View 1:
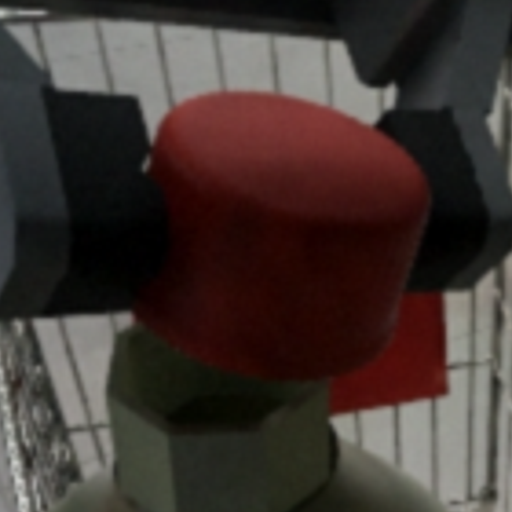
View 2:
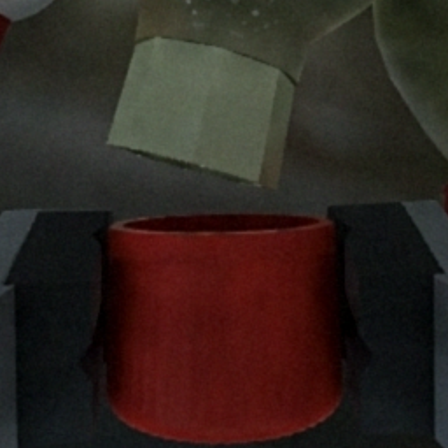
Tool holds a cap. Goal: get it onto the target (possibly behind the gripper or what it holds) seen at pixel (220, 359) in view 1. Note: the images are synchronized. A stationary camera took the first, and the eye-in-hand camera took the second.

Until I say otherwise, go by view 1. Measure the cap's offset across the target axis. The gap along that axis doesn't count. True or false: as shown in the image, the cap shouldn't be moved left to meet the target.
False
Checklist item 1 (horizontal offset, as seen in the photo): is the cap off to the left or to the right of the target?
Right
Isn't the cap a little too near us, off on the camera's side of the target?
No
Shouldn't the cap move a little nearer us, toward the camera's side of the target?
Yes
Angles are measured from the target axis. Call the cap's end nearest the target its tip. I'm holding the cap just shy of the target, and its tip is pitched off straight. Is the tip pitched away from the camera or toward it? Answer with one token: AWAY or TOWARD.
TOWARD
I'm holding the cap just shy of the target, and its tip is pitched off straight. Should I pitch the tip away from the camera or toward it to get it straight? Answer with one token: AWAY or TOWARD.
AWAY
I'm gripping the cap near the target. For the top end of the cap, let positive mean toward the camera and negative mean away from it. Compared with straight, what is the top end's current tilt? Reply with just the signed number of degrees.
-2
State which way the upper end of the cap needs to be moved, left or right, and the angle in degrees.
Left, 15 degrees
